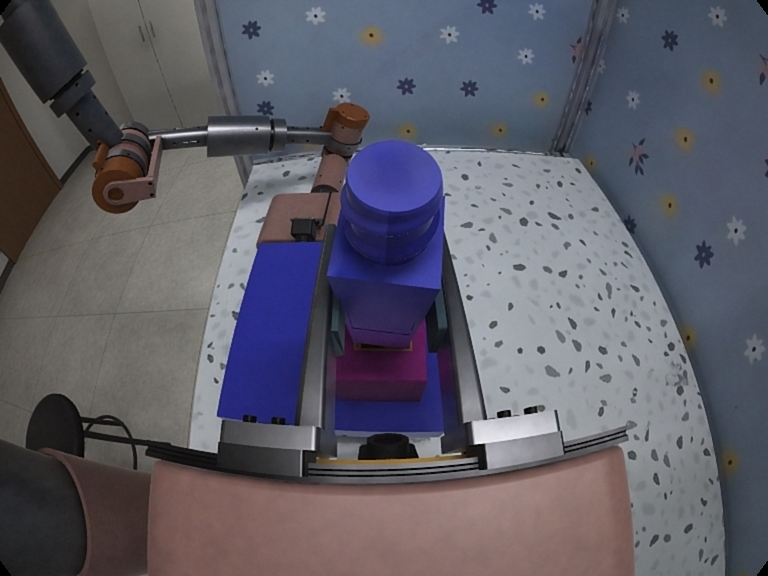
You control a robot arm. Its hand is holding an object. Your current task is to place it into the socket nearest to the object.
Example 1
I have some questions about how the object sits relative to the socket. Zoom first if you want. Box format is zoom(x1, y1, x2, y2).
zoom(290, 120, 590, 420)
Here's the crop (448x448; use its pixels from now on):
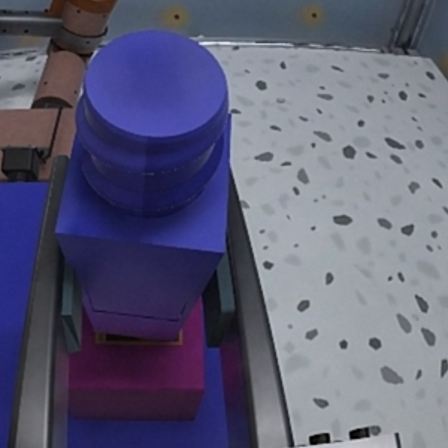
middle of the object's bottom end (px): (139, 298)
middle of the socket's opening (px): (139, 305)
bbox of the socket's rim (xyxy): [98, 271, 179, 341]
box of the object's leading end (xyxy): [94, 256, 181, 341]
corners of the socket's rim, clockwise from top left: (103, 271), (177, 272), (179, 341), (98, 340)
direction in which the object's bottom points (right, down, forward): [-0.02, 0.33, 0.94]
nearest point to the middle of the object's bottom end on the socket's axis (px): (139, 297)
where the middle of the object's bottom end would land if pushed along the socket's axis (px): (139, 305)
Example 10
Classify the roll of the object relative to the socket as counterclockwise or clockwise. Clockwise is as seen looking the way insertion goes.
clockwise
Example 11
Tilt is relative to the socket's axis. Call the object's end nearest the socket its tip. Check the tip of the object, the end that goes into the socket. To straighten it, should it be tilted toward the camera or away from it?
Toward the camera
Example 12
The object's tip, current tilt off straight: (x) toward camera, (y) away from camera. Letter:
y
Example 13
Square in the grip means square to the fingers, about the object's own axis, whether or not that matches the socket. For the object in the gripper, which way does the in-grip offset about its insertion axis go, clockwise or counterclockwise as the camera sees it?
clockwise
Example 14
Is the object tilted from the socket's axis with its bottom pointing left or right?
left
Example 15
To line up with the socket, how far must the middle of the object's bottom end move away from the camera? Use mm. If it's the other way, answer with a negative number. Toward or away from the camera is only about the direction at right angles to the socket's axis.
+0.2
